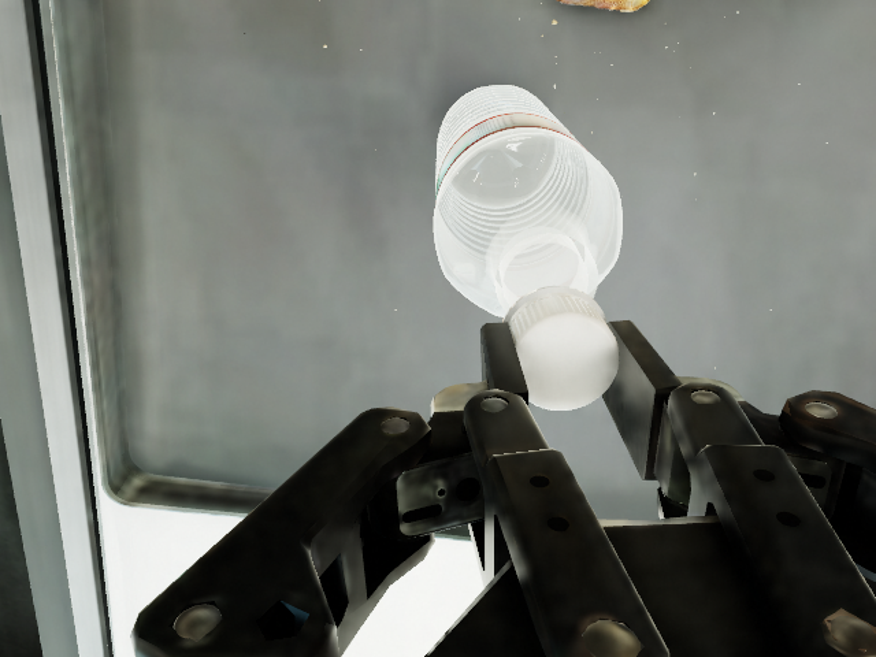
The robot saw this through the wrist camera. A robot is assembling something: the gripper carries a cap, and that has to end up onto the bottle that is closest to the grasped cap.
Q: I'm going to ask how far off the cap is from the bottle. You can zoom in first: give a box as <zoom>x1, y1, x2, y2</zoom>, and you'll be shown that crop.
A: <zoom>450, 150, 700, 400</zoom>
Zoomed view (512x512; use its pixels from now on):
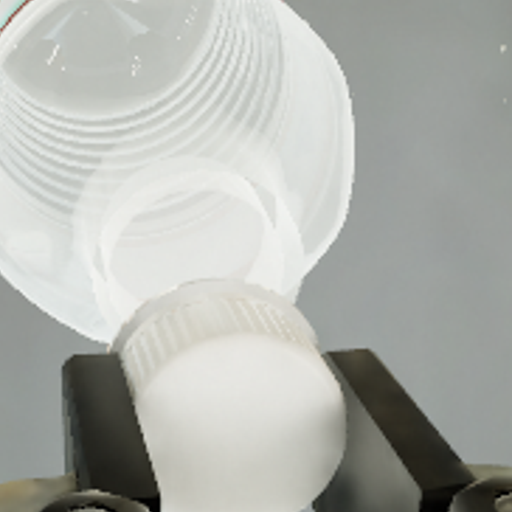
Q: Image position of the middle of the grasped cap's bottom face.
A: (209, 380)
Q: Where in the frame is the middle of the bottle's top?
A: (195, 272)
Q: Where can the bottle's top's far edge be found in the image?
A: (218, 349)
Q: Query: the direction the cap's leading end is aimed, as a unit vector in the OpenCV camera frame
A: [-0.04, -0.40, 0.91]
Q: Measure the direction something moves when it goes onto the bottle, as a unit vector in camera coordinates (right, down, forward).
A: [0.02, -0.43, 0.90]
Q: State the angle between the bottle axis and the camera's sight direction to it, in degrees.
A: 23
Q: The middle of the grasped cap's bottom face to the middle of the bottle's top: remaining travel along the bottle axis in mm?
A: 9 mm
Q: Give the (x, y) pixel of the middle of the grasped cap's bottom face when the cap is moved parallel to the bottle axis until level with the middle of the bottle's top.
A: (200, 348)
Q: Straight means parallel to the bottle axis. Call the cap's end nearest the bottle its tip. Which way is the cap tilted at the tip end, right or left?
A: Left
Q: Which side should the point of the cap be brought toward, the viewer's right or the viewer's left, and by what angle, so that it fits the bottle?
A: The viewer's right, 4°
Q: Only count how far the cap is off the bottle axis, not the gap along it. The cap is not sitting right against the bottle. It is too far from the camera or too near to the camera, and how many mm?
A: Too far from the camera, by 10 mm.
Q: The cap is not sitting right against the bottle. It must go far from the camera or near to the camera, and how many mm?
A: Near to the camera, by 10 mm.
